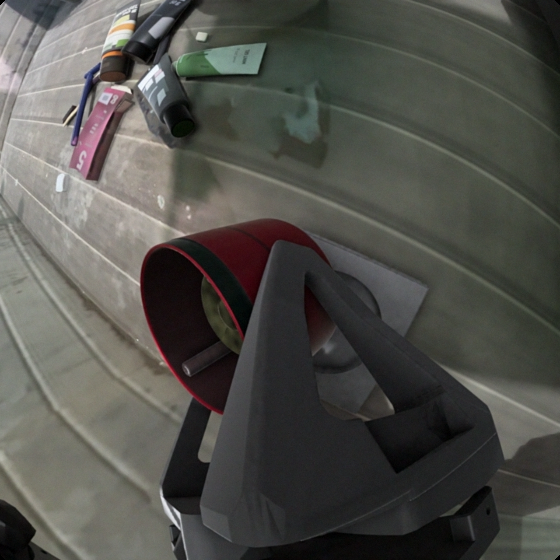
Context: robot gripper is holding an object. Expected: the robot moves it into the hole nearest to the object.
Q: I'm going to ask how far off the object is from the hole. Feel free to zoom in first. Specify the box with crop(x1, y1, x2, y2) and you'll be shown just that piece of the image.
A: crop(160, 110, 460, 410)
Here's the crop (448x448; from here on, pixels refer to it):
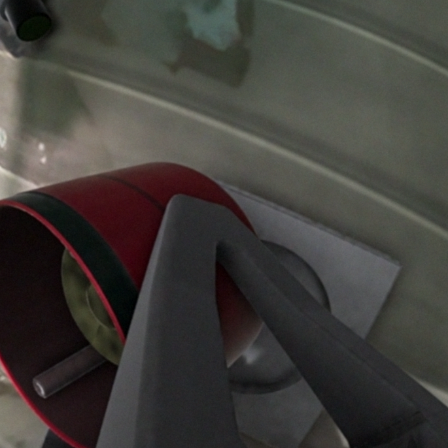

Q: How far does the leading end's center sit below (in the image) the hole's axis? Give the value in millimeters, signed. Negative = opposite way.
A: -28.6

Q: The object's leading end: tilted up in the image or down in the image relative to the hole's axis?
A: up

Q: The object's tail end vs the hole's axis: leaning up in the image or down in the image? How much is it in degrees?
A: down, 10.2°

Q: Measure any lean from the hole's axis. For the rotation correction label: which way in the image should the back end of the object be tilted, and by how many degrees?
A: Right, 18.6°
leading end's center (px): (173, 268)
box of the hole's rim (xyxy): [170, 238, 331, 394]
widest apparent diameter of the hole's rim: 163 px
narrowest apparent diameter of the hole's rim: 154 px
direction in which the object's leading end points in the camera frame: [0.61, -0.30, 0.74]
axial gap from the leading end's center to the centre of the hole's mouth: 40.8 mm
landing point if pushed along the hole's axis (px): (208, 249)
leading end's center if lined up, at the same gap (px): (225, 361)
